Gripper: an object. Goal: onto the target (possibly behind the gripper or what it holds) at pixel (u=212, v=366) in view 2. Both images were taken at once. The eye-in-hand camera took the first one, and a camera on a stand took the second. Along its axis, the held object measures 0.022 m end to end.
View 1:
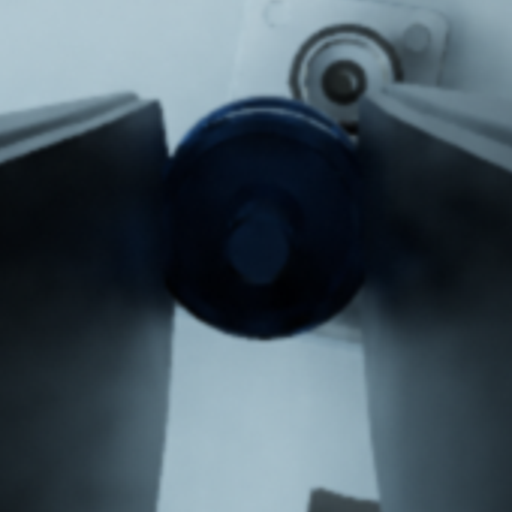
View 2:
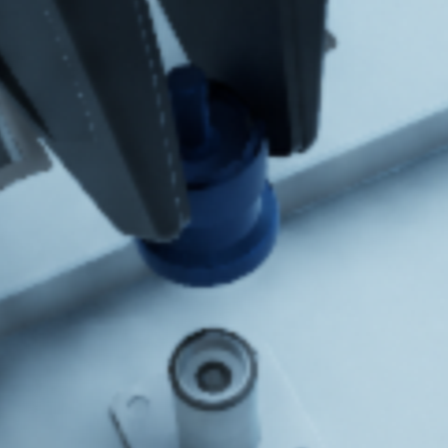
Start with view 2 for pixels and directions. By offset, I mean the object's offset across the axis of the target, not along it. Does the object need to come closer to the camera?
Yes.

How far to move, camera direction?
10.3 mm toward the camera.

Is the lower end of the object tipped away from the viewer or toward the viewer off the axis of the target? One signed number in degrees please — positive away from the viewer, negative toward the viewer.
-5

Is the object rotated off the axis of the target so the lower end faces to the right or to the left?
Right
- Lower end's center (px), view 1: (266, 196)
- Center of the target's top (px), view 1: (345, 79)
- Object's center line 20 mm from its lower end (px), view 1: (258, 244)
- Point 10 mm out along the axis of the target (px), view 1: (357, 66)
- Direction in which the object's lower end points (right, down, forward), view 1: [0.13, -0.10, 0.99]
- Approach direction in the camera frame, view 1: [0.11, -0.01, 0.99]
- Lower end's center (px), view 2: (206, 228)
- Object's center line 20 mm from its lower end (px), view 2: (186, 89)
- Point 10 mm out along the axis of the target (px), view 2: (208, 316)
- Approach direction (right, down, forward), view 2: [0.05, 0.63, 0.78]
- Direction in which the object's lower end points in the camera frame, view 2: [0.09, 0.69, 0.72]
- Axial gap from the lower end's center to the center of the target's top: 7.6 mm
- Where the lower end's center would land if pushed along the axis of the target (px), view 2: (210, 269)
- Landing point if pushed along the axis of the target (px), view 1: (266, 193)
